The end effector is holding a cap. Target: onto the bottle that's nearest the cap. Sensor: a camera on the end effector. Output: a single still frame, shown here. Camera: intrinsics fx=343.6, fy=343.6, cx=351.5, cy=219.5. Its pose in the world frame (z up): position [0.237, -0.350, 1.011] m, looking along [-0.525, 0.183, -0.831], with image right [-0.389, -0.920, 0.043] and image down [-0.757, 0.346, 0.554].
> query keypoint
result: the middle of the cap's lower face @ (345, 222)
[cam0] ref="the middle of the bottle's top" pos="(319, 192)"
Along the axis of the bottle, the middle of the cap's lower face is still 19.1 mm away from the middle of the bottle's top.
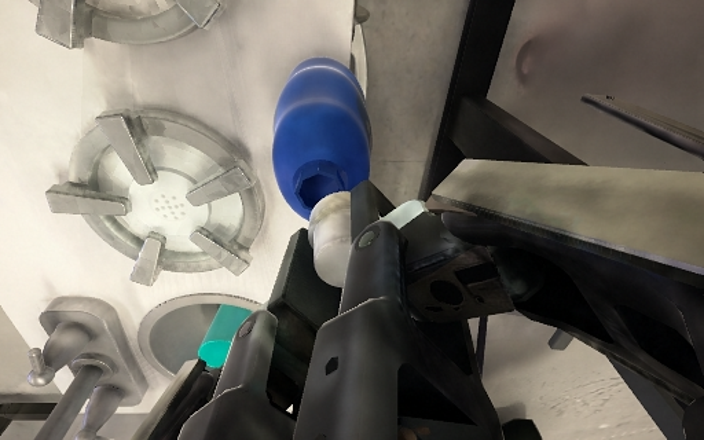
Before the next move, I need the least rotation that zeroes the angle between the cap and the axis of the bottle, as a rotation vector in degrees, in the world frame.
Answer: [0, -1, 0]
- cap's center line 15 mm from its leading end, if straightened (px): (346, 248)
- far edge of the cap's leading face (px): (343, 250)
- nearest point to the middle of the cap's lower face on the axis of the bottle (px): (317, 219)
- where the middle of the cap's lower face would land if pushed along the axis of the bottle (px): (343, 195)

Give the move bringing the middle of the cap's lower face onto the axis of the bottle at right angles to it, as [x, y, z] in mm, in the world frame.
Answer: [4.8, 8.2, 0.0]

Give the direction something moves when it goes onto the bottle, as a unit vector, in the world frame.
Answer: [0.00, 0.00, -1.00]

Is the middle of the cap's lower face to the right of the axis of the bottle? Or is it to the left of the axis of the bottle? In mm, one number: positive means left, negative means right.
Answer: -9

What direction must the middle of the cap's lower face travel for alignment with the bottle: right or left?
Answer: left
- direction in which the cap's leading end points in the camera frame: [-0.04, -0.54, 0.84]
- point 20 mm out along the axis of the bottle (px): (317, 221)
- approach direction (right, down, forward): [-0.04, -0.55, 0.83]

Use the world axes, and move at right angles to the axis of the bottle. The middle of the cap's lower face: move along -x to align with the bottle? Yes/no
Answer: no
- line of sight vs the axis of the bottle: 29°
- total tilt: 1°
